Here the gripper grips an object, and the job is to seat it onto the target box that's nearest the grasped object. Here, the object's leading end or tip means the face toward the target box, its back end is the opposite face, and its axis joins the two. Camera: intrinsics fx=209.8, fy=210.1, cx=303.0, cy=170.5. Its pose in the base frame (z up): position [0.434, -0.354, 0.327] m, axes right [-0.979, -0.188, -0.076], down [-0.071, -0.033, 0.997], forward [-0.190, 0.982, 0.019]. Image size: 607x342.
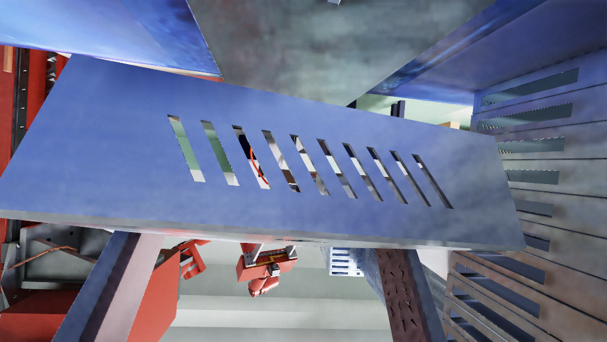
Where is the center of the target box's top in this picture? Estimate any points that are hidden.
(299, 76)

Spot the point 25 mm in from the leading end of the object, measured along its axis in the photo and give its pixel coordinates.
(275, 237)

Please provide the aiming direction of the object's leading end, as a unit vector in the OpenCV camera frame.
[0.05, -0.94, 0.34]

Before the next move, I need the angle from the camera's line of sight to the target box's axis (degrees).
67°

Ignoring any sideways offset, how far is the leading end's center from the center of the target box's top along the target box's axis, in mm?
66.4 mm

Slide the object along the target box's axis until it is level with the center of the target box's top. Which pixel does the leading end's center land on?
(288, 75)

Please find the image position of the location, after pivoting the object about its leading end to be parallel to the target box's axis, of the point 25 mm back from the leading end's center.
(276, 234)

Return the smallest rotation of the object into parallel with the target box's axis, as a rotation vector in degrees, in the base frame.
[-21, -3, 0]

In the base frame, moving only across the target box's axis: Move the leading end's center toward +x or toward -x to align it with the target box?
-x

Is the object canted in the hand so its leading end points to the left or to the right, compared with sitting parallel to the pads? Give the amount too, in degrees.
0°

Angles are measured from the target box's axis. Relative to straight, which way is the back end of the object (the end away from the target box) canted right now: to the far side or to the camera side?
Camera side

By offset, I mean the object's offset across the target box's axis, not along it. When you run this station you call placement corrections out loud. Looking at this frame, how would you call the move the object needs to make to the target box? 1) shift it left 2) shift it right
2

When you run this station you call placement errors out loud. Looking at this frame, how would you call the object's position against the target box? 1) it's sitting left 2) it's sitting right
1

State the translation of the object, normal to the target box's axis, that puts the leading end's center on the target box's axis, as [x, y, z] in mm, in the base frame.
[-6.6, -0.9, 0.0]

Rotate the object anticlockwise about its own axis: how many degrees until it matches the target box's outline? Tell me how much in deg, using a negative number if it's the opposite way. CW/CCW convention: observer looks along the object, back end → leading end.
1
